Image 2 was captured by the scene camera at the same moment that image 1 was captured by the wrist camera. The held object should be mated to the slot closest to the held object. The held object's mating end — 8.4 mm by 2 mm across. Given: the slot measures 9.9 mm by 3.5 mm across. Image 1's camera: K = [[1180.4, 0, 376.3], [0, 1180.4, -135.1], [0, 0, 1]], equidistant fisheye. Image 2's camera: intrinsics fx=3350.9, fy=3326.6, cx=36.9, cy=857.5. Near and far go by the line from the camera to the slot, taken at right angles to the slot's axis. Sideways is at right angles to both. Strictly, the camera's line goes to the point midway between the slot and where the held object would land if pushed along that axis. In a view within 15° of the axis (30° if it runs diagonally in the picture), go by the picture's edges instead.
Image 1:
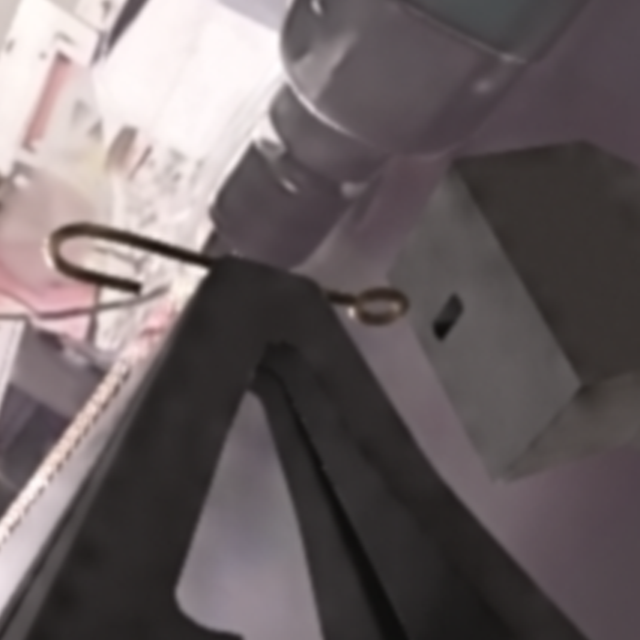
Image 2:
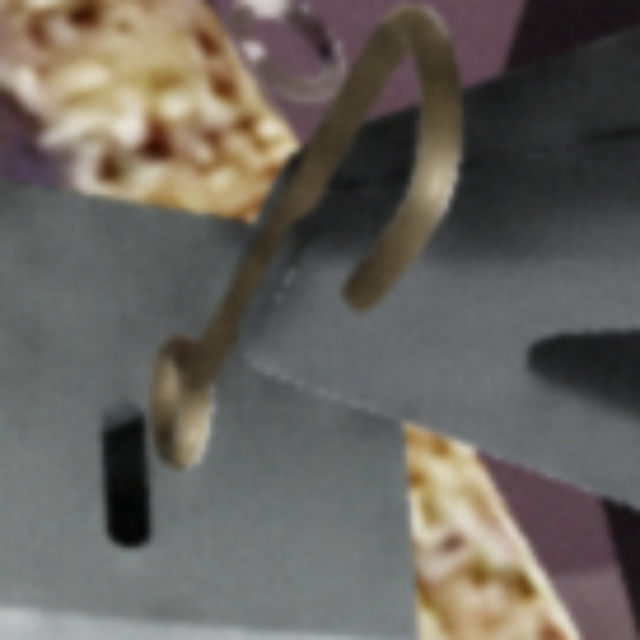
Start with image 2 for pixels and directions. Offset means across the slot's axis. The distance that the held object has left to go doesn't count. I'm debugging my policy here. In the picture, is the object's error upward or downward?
Upward
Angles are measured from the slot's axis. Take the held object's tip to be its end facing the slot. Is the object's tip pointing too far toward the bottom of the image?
Yes
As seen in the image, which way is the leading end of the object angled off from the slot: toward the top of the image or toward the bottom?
bottom
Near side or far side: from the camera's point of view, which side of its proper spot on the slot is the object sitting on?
Near side
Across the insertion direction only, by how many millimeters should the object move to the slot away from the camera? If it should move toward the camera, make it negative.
+1.1 mm
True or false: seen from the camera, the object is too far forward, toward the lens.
True
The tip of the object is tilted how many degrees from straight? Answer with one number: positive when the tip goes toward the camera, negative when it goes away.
-13.8°
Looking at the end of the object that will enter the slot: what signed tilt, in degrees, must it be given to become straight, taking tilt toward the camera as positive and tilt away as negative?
13.8°
